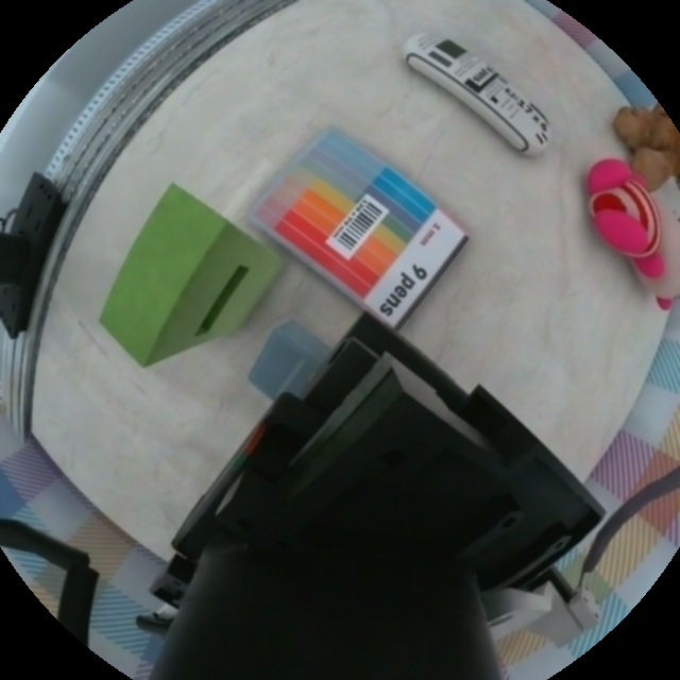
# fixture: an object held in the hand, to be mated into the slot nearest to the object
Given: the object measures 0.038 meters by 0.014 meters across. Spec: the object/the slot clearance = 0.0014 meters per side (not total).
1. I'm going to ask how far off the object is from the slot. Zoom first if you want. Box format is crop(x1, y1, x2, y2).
crop(170, 230, 350, 410)
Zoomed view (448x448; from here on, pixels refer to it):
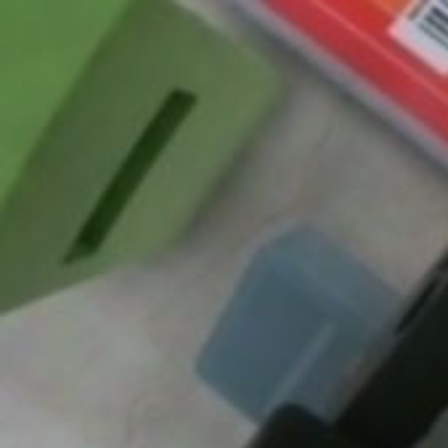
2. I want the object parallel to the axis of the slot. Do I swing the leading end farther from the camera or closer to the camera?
Closer
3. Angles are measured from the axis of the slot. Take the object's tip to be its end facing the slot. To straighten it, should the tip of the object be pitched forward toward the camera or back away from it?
The tip should be pitched forward toward the camera.
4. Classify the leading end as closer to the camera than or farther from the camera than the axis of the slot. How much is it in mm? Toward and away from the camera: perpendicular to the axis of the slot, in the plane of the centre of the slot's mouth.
Closer, 0.4 mm
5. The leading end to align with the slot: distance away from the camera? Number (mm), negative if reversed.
0.4
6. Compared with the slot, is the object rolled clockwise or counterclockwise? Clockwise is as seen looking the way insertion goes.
Counterclockwise
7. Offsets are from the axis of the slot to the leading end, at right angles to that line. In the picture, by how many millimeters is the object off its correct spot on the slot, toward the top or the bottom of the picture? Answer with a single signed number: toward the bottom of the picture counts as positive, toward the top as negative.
+4.7 mm
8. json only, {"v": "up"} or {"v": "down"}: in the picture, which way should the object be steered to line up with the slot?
{"v": "up"}
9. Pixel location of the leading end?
[239, 294]
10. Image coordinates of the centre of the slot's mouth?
[129, 178]
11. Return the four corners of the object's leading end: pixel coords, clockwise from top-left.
[259, 240], [297, 213], [223, 336], [187, 369]
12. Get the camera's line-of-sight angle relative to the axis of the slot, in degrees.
72°
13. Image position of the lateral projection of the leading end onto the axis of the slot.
[253, 275]
